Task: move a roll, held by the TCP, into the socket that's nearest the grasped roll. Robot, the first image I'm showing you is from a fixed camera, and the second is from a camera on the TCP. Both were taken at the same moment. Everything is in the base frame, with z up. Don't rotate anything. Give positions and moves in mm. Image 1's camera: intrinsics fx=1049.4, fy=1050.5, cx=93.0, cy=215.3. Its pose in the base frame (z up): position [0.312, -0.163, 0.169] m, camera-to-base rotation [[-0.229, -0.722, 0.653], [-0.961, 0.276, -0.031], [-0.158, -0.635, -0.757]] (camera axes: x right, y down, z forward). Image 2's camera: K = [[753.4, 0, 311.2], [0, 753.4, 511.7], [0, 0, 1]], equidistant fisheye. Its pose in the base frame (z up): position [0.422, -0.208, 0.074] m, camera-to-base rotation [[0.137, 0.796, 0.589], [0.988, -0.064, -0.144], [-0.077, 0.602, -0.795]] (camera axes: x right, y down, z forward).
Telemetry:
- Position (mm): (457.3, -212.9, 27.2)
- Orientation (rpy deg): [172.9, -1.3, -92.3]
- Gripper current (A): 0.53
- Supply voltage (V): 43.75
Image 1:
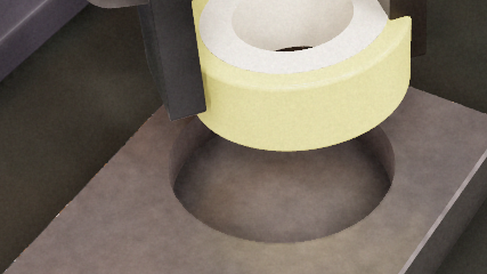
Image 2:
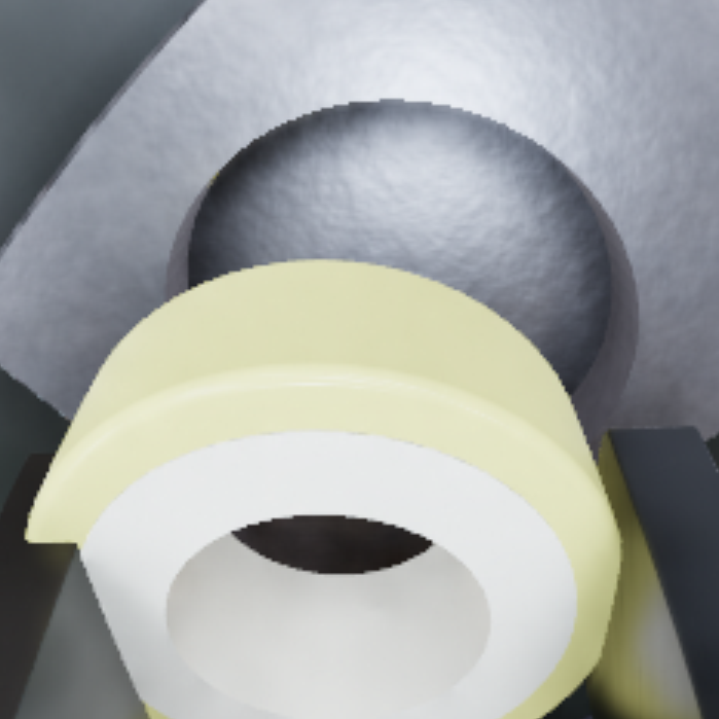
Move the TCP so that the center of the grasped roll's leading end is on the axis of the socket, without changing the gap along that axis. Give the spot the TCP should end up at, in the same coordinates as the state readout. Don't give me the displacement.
(449.4, -206.0, 27.2)

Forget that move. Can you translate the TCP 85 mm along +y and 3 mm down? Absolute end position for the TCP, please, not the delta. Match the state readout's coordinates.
(457.3, -127.9, 24.2)
